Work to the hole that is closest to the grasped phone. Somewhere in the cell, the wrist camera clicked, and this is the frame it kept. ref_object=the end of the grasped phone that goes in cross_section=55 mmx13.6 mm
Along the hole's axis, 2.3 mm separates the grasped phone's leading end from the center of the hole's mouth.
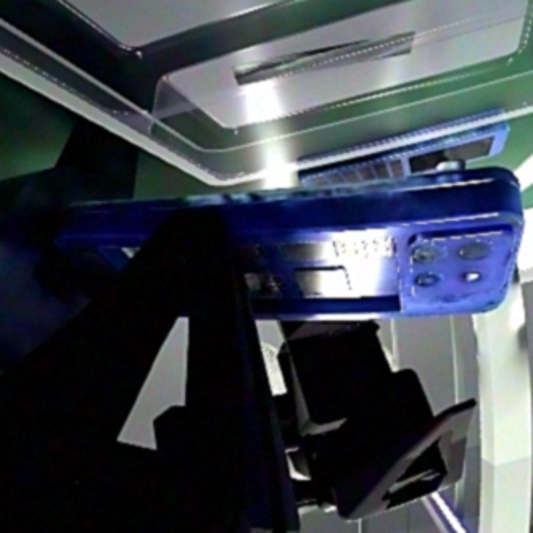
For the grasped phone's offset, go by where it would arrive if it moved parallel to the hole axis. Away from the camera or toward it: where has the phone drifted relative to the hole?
Away from it

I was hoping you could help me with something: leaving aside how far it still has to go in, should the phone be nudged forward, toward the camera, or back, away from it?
forward

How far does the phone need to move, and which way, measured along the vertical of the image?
11.3 mm toward the bottom

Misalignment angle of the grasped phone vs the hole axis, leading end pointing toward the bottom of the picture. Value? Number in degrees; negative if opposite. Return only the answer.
-6

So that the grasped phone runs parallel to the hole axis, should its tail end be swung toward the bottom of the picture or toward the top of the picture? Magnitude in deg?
6 deg up

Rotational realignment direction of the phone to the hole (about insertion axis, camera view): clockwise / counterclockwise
clockwise

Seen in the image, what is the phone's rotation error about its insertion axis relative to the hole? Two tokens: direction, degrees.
anticlockwise 2

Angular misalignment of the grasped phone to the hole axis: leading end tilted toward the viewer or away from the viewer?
away

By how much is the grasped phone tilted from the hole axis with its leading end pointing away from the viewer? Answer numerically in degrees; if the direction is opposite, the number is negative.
2
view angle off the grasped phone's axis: 55 deg
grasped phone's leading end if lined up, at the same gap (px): (93, 297)
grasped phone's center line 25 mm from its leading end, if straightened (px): (161, 255)
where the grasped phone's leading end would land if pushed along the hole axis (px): (89, 264)
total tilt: 7 deg
